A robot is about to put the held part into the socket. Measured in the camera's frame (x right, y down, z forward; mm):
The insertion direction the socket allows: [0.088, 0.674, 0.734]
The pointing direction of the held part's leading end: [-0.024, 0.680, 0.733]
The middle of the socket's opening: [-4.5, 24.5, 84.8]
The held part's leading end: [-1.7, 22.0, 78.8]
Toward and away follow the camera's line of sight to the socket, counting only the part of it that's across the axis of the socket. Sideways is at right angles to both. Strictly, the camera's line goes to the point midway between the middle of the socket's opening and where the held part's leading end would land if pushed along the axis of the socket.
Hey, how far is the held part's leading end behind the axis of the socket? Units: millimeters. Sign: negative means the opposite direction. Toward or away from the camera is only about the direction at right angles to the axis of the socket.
-3.0
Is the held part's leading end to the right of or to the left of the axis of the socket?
right
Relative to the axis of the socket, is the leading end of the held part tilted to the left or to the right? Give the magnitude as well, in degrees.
left, 6.3 deg
